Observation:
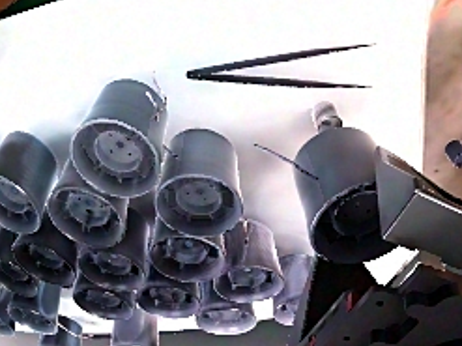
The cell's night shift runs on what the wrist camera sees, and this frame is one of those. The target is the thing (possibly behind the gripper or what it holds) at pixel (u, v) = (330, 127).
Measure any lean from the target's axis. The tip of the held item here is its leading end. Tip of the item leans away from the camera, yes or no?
Yes

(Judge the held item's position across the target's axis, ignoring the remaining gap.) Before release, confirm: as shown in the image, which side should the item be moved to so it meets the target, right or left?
Right

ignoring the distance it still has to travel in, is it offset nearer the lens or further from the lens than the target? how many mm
nearer the lens, 3 mm

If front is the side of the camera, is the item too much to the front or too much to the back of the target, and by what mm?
Too much to the front, 3 mm.

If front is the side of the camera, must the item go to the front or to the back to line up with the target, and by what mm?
To the back, 3 mm.

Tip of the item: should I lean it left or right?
Right.

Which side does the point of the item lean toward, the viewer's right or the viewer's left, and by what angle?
The viewer's left, 3.5°

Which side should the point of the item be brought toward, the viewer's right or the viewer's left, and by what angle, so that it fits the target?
The viewer's right, 3.5°
